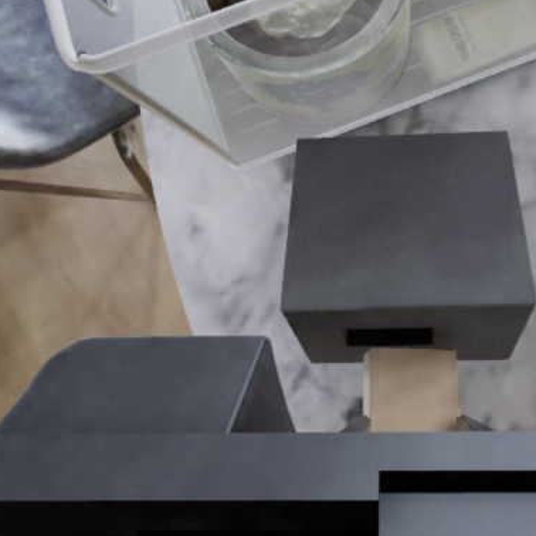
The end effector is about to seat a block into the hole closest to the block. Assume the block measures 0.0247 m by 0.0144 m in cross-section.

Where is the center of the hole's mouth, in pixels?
(388, 337)
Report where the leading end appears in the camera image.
(408, 352)
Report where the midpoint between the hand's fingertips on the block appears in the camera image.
(409, 429)
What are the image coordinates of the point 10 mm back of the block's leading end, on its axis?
(409, 389)
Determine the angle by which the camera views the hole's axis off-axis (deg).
73
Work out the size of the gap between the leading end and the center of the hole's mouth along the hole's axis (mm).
4
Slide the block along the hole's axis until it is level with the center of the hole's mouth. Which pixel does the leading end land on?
(408, 337)
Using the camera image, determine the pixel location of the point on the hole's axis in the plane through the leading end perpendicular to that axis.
(388, 351)
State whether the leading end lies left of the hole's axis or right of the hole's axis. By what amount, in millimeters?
6 mm right
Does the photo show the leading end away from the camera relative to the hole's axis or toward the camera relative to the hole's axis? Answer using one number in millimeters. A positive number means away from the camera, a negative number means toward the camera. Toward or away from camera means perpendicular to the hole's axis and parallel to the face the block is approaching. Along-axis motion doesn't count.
0
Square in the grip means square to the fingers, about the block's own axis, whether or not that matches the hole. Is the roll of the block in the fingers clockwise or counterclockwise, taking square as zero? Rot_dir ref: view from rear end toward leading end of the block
Clockwise
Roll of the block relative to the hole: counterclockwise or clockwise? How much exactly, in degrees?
12° clockwise
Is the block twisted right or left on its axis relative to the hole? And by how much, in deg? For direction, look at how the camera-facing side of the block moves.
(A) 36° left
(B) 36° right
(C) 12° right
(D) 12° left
C
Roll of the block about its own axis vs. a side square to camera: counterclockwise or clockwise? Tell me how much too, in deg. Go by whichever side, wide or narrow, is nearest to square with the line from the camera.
11° clockwise
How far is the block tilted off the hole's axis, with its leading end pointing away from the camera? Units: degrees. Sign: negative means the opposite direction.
-8
